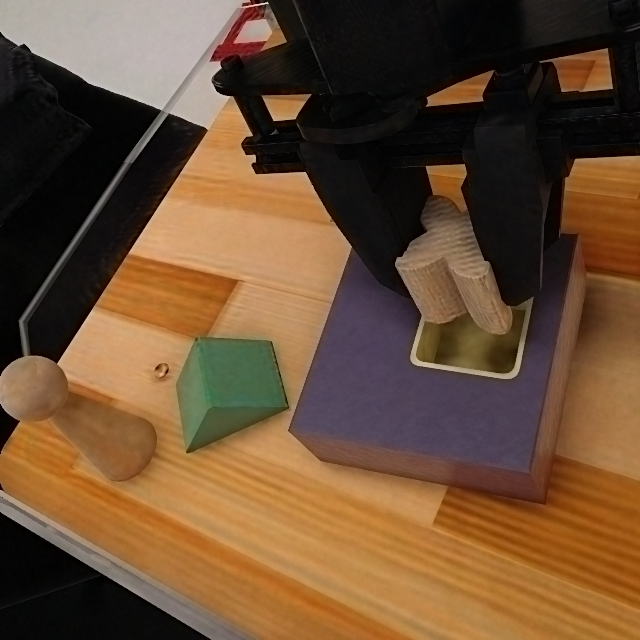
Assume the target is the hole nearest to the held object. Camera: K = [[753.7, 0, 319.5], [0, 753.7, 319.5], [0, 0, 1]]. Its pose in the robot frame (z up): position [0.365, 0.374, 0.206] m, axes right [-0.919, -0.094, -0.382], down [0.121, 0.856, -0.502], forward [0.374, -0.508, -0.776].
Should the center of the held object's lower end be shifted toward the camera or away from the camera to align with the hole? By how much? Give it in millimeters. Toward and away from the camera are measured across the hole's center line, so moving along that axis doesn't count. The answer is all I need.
4 mm toward
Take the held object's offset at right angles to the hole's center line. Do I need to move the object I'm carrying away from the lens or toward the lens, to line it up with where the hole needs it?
I need to move it toward the lens.
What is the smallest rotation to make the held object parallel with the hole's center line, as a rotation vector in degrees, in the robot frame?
[-5, -2, 0]
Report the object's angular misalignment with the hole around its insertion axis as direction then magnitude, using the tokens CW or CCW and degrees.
CW 4.6
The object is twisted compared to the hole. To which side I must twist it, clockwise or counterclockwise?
Counterclockwise
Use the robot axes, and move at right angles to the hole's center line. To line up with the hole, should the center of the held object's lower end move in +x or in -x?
+x
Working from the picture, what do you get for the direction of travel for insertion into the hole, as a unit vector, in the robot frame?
[0.00, 0.00, -1.00]
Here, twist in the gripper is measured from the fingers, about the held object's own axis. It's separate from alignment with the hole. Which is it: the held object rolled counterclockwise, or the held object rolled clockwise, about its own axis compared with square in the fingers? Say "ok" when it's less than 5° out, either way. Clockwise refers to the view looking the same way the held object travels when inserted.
ok
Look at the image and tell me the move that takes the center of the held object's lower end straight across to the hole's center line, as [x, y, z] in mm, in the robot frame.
[3.3, 5.0, 0.0]
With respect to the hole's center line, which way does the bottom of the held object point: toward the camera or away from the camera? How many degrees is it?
4.9° toward
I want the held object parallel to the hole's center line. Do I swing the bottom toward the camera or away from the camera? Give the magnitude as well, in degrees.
4.9° away
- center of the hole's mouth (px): (472, 323)
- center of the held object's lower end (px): (477, 291)
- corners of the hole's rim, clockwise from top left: (437, 277), (533, 282), (512, 374), (412, 363)
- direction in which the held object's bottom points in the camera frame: [0.41, 0.56, 0.72]
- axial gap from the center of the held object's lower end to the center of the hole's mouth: 8 mm
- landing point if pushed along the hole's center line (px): (484, 306)
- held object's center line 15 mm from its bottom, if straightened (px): (465, 260)
